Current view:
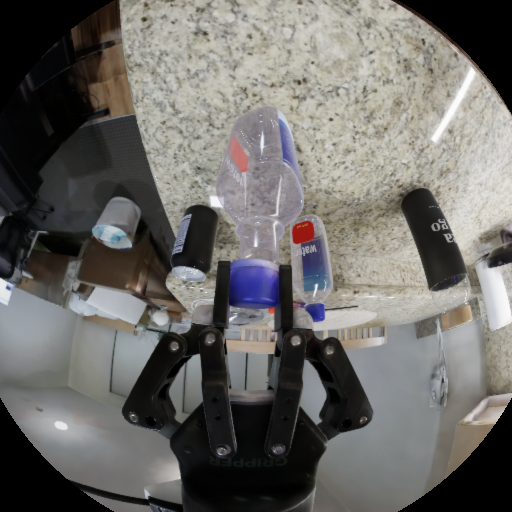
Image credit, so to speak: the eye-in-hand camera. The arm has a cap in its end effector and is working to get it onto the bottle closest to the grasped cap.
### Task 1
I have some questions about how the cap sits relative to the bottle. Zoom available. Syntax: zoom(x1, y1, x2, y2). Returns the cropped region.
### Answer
zoom(190, 240, 300, 350)
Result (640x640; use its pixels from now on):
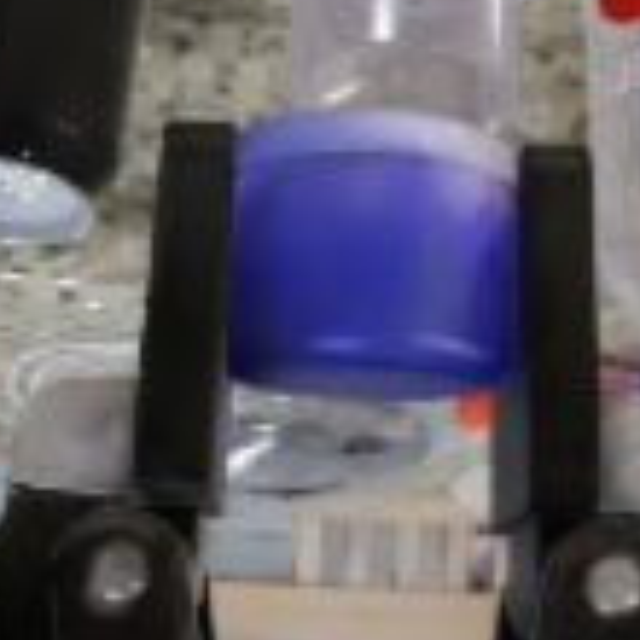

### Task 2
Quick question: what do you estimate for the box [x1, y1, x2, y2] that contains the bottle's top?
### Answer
[282, 36, 520, 151]

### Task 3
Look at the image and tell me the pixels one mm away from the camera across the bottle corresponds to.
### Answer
4.5

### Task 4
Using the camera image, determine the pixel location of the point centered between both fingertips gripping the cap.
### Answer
(367, 166)

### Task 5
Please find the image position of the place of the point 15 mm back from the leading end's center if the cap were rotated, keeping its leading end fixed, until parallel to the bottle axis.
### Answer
(363, 298)

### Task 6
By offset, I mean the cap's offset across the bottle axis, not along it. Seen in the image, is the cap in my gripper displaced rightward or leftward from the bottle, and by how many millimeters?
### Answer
Leftward, 3 mm

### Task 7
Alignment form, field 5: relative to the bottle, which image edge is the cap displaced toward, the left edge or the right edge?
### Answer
Left edge

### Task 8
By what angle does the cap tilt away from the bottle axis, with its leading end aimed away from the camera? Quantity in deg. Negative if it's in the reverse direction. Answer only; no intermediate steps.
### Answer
-6.2

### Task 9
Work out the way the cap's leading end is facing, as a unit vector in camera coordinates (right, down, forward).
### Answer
[0.03, -0.92, 0.38]

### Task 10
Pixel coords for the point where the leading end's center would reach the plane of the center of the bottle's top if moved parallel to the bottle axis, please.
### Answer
(373, 100)

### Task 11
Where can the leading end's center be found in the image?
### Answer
(370, 162)

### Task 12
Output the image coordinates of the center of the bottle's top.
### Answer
(401, 98)
